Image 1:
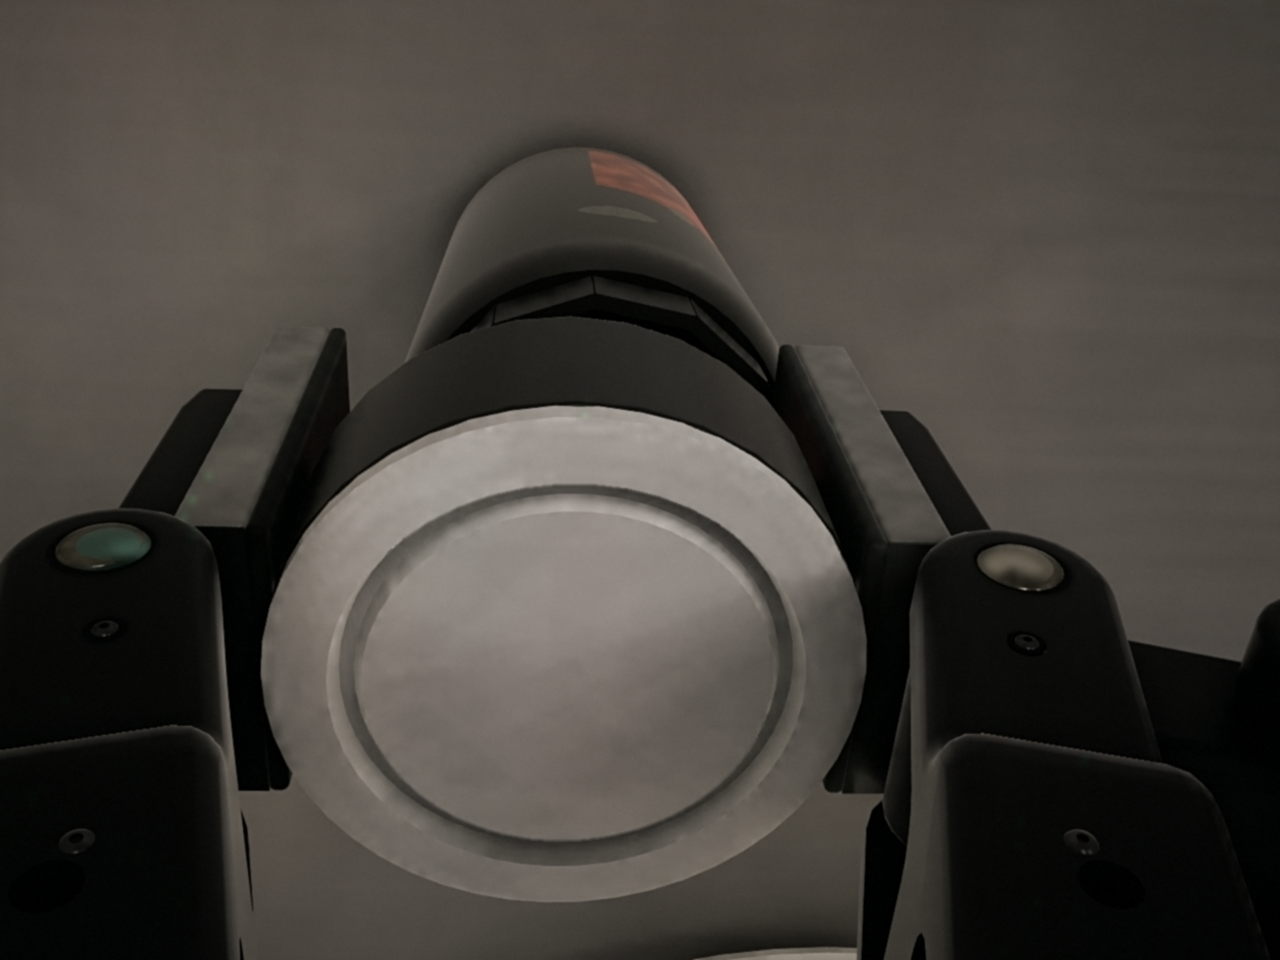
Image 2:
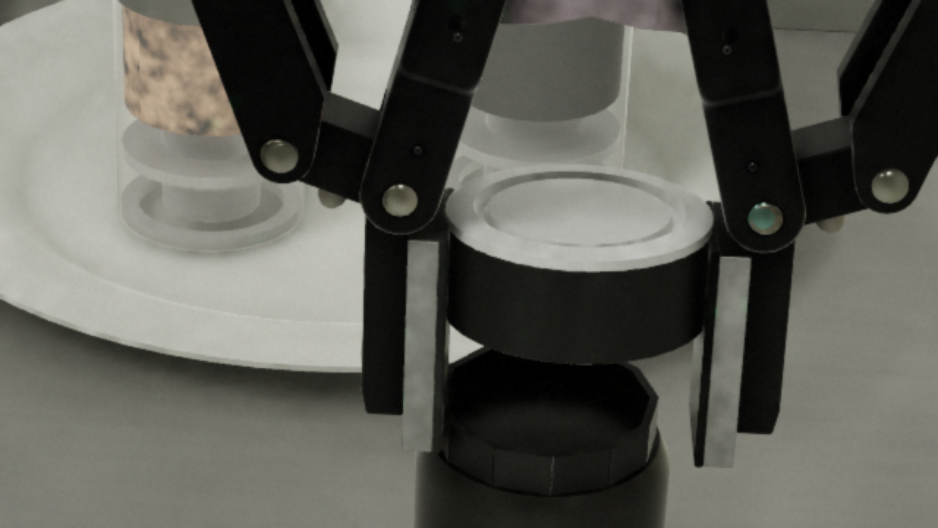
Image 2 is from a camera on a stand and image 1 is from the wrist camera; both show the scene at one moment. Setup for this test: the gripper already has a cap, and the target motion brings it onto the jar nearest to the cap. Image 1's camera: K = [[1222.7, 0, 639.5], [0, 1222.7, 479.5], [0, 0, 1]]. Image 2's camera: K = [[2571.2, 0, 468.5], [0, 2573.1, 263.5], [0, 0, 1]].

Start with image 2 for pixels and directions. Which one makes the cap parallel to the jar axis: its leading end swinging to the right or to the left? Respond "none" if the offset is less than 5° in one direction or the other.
none
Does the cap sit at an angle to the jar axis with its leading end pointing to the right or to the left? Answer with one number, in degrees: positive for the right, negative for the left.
1
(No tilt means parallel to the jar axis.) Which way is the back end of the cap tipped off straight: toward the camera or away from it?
The back end is tipped away from the camera.
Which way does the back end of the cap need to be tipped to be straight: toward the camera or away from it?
The back end needs to be tipped toward the camera.
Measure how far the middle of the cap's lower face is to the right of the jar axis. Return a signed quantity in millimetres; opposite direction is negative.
3.6
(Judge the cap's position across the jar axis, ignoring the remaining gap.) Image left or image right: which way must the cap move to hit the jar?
Image left
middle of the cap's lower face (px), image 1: (564, 558)
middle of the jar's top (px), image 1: (601, 484)
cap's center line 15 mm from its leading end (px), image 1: (569, 674)
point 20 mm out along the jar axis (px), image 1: (611, 583)
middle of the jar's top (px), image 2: (546, 395)
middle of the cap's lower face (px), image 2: (574, 310)
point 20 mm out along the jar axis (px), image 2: (552, 285)
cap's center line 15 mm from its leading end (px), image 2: (578, 220)
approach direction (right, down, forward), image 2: [-0.04, 0.88, 0.48]
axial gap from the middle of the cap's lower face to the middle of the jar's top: 15.9 mm
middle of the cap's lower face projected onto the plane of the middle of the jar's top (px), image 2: (568, 397)
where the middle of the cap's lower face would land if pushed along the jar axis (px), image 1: (562, 483)
